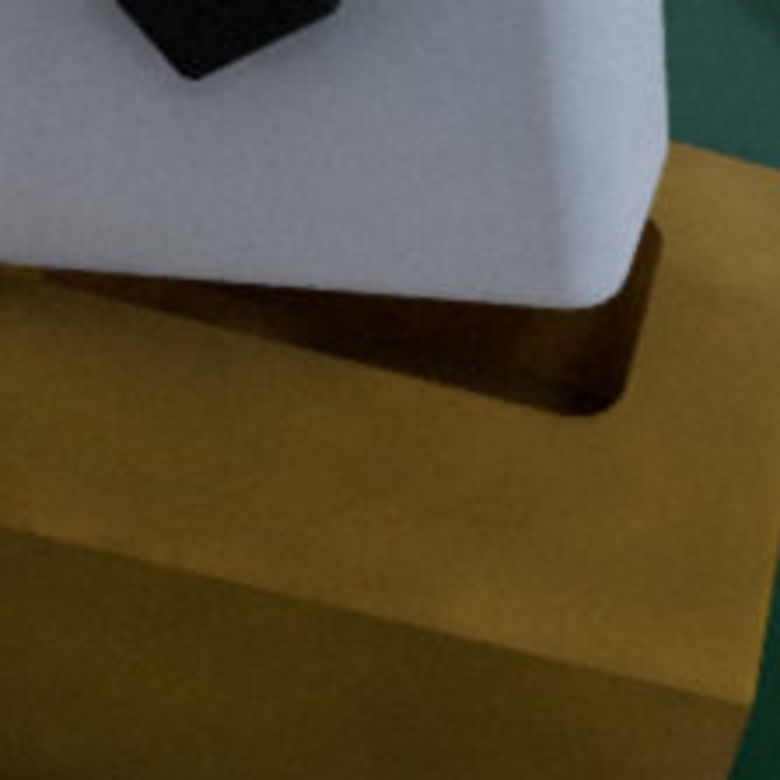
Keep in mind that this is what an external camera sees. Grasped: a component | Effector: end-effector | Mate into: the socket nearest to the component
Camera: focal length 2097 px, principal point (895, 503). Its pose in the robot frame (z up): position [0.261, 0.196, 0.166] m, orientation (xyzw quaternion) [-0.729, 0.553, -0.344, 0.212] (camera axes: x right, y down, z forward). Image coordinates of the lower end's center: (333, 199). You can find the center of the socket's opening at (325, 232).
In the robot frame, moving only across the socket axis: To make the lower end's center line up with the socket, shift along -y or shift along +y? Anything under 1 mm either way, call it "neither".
+y
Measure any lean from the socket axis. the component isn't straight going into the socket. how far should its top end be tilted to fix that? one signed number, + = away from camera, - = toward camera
-4°
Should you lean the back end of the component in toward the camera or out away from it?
toward
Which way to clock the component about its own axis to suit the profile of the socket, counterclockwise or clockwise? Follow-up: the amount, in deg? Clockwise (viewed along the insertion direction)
1 deg counterclockwise
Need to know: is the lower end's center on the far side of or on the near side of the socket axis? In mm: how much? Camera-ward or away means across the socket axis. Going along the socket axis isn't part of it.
4 mm to the near side
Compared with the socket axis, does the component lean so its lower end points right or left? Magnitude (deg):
13 deg right
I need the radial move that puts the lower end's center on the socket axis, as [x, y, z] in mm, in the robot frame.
[3.6, 1.5, 0.0]
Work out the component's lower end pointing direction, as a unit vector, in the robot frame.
[-0.01, -0.24, -0.97]
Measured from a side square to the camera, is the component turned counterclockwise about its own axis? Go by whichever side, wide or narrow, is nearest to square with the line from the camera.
no
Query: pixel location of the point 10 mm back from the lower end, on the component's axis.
(316, 105)
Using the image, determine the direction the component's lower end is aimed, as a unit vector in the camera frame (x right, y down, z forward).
[-0.03, 0.75, 0.66]
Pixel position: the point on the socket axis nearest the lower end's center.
(331, 173)
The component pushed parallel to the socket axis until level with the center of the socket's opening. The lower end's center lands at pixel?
(327, 258)
